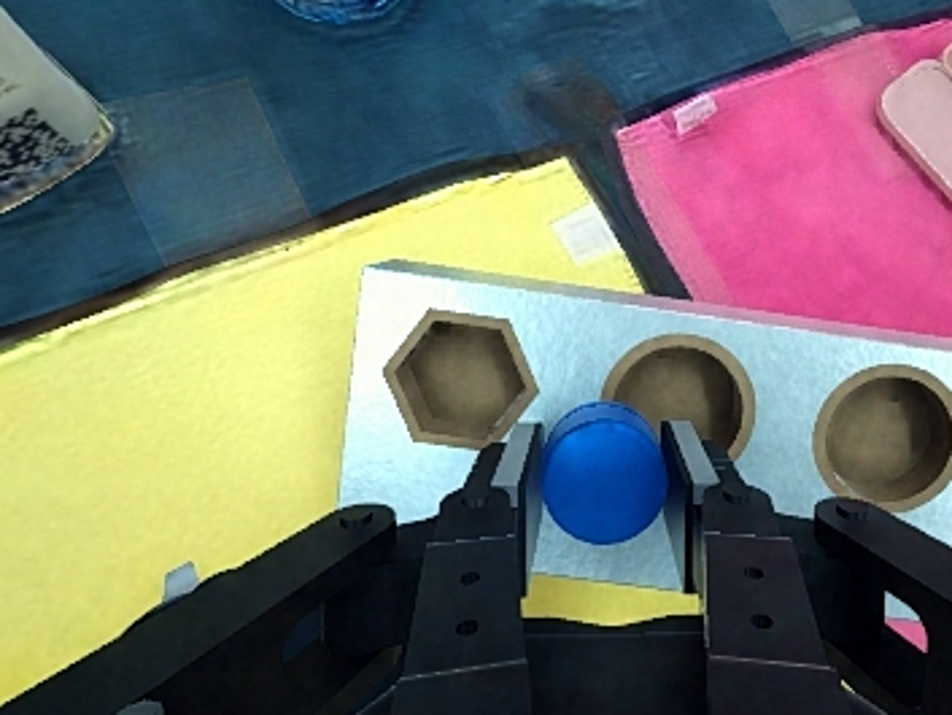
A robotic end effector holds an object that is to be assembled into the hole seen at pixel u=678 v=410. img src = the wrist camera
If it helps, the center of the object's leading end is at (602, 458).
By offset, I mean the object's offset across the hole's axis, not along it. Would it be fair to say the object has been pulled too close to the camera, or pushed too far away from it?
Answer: pushed
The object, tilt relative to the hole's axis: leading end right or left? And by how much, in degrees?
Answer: 1° left
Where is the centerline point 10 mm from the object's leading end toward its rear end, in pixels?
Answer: (603, 473)
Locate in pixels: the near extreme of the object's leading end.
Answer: (592, 400)
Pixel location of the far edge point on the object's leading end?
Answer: (612, 516)
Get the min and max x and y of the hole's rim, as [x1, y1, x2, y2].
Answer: [612, 346, 742, 473]
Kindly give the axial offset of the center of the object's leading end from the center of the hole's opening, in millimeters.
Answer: 4.9
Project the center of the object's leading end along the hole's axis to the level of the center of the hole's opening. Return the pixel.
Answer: (602, 451)
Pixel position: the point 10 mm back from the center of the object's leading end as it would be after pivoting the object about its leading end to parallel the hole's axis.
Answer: (602, 476)
